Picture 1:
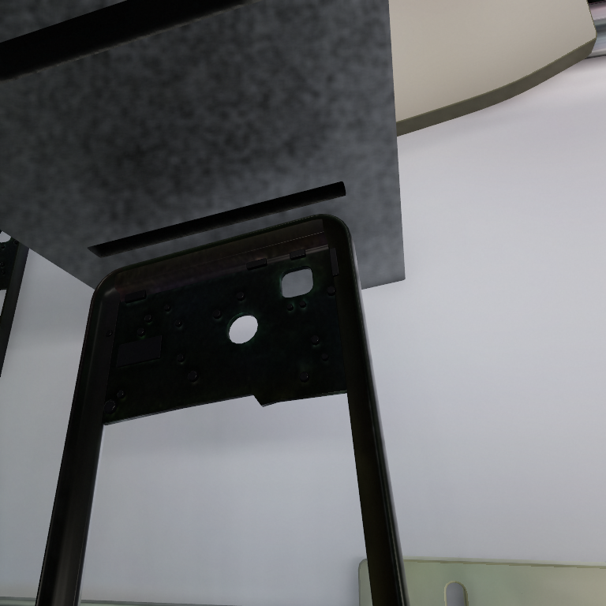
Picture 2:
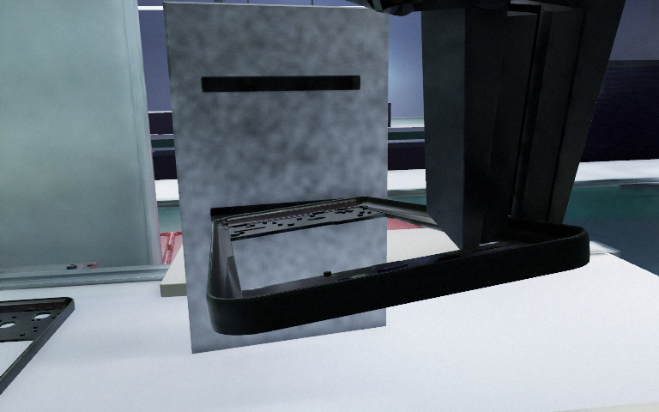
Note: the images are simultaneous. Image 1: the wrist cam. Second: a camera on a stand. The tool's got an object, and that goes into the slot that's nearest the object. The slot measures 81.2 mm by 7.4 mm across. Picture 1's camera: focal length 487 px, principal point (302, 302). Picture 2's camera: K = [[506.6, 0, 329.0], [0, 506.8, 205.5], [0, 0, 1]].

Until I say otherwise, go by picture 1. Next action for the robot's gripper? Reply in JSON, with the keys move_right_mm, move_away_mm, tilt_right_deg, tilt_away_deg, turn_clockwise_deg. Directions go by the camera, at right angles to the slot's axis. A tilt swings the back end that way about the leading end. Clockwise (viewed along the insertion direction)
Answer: {"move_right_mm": -0.1, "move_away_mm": 0.1, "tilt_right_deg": 5, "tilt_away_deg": 7, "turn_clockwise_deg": 5}
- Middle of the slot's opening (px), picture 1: (214, 221)
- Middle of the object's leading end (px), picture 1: (216, 247)
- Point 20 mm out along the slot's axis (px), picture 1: (219, 280)
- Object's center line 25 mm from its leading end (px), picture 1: (214, 321)
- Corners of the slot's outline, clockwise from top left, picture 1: (86, 247), (343, 180), (346, 195), (100, 258)
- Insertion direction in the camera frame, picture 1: [-0.15, -0.91, 0.39]
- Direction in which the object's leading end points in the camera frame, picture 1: [-0.07, -0.85, 0.52]
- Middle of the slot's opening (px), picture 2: (288, 209)
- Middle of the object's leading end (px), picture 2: (292, 212)
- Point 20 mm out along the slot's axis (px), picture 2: (296, 217)
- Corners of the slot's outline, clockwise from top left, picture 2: (210, 208), (360, 197), (360, 210), (211, 222)
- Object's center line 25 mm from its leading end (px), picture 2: (300, 216)
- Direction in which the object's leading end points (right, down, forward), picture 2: [-0.22, -0.06, 0.97]
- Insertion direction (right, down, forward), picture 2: [-0.27, -0.20, 0.94]
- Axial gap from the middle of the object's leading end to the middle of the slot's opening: 9 mm
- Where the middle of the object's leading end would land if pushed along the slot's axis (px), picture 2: (288, 209)
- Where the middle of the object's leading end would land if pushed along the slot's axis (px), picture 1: (214, 221)
